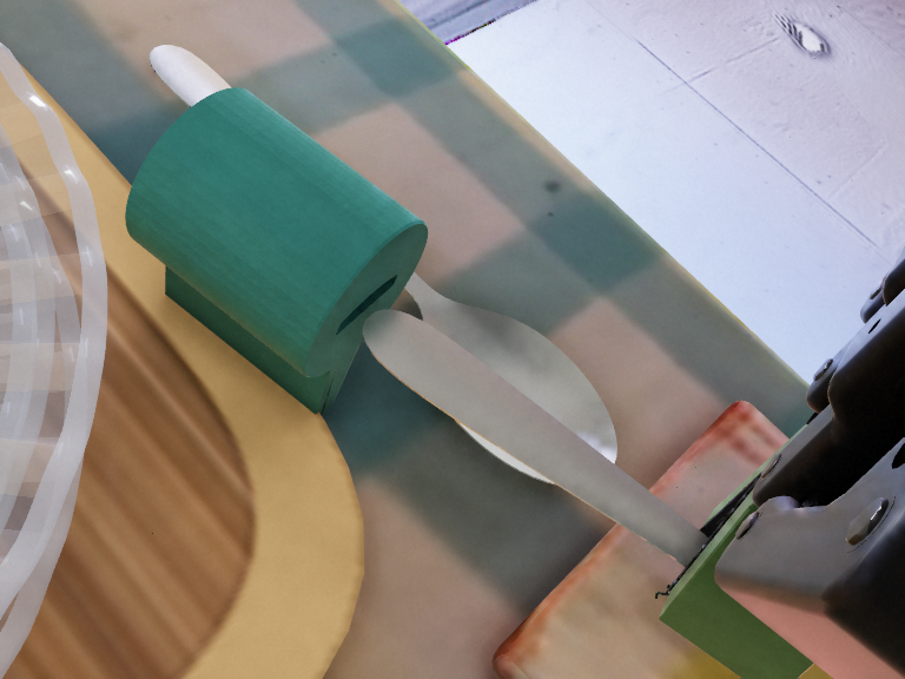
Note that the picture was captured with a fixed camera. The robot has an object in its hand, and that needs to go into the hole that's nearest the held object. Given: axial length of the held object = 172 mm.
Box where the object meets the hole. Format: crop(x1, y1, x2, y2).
crop(270, 200, 580, 510)
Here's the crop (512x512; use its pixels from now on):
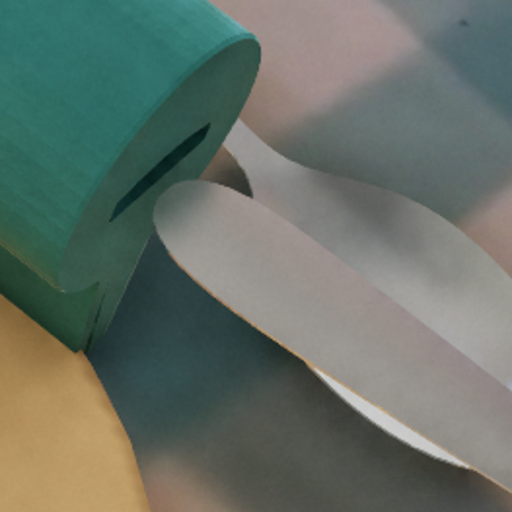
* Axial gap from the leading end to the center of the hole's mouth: 3 mm
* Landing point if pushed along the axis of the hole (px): [147, 178]
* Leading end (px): [165, 192]
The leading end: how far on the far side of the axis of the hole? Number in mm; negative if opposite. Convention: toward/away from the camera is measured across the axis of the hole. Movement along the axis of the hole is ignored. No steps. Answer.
-3
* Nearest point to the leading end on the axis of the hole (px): [180, 180]
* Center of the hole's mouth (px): [163, 167]
